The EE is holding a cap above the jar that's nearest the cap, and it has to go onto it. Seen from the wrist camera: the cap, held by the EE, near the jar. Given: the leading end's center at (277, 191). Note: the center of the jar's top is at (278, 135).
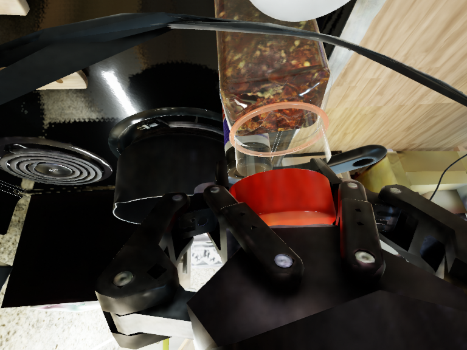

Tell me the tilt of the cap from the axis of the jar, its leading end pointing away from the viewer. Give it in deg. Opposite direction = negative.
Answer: 5

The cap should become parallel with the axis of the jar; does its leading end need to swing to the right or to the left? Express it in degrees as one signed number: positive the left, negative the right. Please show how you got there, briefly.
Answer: Leading end at (277, 191)
10 mm back along its center line: (279, 208)
If it were straight, that would be at (279, 208)
The difference has a component of 0.0 px to the left
At about 1.84 px/mm, that's 0.0 / 1.84 = 0.0 mm
Its rear end leans asin(0.0 / 10) = 0° that way
Final answer: 0

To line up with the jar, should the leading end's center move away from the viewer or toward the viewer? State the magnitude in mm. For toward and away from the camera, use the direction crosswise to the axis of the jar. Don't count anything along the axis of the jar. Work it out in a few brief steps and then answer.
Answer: Leading end at (277, 191), jar at (278, 135)
Gap along the axis ≈ 29.6 mm
Pushed straight on, it lands at (271, 145)
Its miss has a component of 8.2 px away from the viewer
Scale that way ≈ 0.81 px/mm
Offset = 8.2 / 0.81 = 10.1 mm
Final answer: Toward, 10.1 mm

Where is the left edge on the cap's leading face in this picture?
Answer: (229, 197)

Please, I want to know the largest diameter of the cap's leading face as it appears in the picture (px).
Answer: 101 px

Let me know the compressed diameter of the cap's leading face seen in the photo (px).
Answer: 38 px

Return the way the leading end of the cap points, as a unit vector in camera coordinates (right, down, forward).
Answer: [-0.04, -0.89, 0.44]

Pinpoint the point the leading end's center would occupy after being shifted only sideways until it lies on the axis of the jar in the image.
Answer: (285, 184)
